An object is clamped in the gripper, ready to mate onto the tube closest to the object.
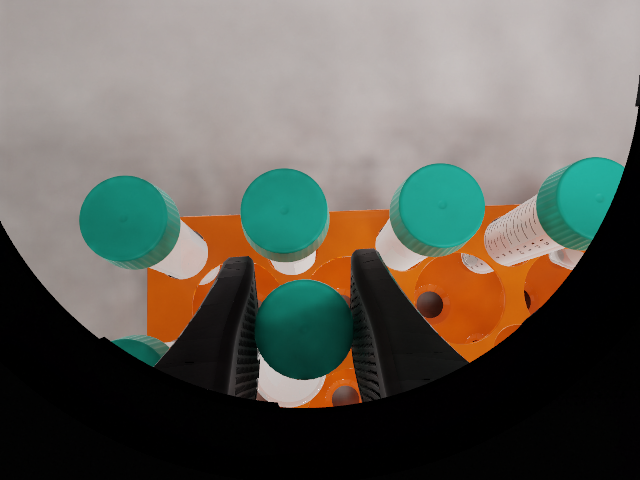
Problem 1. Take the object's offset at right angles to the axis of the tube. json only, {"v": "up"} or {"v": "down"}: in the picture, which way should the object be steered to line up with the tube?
{"v": "down"}
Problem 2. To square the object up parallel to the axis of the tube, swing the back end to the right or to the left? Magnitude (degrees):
0°
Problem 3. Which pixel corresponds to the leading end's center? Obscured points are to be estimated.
[304, 328]
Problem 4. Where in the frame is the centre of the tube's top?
[288, 368]
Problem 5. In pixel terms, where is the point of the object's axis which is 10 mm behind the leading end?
[304, 329]
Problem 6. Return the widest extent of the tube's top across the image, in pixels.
77
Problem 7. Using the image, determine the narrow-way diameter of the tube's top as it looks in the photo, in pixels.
74
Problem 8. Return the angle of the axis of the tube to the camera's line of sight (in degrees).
4
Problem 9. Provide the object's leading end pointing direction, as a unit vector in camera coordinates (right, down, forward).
[-0.01, 0.14, 0.99]
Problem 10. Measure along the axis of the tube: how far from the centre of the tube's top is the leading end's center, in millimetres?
Unclear from nearly end-on: about 0 to 6 mm. A look from the side would settle it.
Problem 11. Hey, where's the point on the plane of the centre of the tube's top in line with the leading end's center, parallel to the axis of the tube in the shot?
[305, 328]
